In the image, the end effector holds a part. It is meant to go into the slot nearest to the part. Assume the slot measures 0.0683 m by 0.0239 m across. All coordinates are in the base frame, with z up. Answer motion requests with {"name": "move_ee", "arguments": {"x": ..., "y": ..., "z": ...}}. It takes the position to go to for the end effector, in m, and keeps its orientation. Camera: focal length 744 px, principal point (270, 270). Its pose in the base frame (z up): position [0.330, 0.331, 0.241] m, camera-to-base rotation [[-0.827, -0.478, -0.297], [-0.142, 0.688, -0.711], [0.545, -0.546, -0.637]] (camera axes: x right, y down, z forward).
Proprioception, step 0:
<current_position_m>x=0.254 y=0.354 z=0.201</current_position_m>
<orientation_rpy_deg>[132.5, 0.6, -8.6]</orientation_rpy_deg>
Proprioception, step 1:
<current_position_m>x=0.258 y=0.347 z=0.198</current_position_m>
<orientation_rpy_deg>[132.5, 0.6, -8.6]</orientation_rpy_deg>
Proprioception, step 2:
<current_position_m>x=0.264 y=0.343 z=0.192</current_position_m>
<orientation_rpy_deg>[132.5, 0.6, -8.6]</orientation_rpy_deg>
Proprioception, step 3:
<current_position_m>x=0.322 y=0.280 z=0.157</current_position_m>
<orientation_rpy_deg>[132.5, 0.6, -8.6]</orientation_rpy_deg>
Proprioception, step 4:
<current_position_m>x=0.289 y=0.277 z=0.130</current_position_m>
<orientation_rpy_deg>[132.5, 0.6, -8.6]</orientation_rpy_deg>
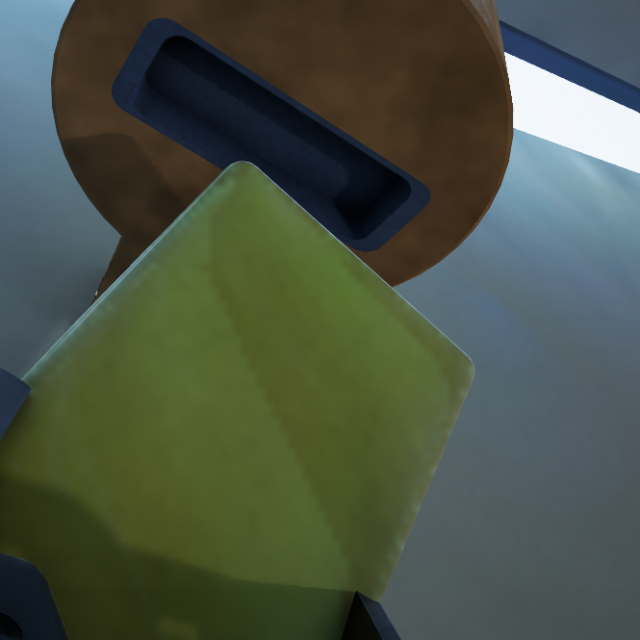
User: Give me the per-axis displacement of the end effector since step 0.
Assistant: x=0.035 y=-0.077 z=-0.071
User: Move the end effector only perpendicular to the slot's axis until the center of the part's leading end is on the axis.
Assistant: {"name": "move_ee", "arguments": {"x": 0.311, "y": 0.277, "z": 0.130}}
